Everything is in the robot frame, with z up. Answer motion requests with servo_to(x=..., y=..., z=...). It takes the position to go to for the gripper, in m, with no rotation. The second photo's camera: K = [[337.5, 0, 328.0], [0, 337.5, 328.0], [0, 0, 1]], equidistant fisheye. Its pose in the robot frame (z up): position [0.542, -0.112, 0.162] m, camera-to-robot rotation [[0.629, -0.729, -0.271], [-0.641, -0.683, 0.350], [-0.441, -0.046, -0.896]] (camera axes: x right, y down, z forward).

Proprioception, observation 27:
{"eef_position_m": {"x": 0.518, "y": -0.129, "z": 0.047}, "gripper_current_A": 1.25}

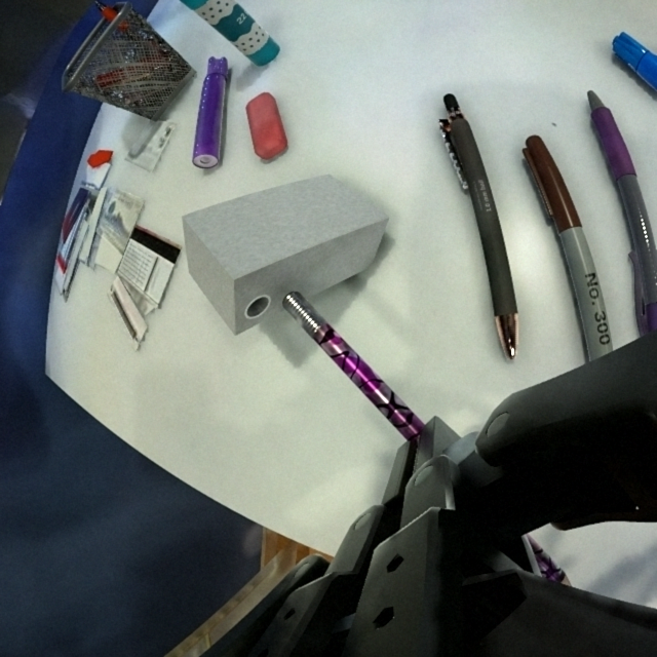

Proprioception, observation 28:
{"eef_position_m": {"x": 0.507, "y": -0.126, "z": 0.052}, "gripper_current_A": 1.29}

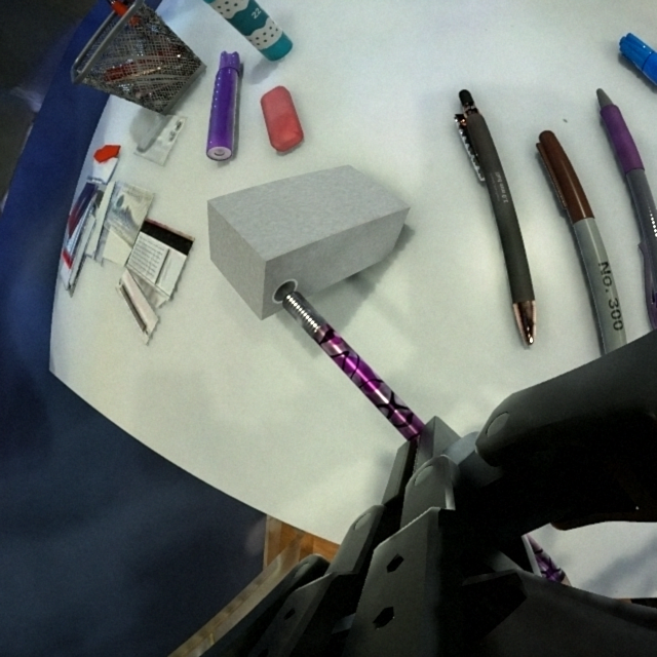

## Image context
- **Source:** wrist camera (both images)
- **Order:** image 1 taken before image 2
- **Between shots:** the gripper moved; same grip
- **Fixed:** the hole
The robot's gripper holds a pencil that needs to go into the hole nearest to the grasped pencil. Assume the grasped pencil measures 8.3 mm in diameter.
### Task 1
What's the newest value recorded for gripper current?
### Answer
1.29 A

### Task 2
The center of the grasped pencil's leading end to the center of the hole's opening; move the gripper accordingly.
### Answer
servo_to(x=0.509, y=-0.124, z=0.055)

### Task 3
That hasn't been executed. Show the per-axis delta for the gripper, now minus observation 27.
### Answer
{"x": -0.011, "y": 0.003, "z": 0.005}

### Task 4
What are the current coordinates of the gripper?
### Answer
{"x": 0.507, "y": -0.126, "z": 0.052}
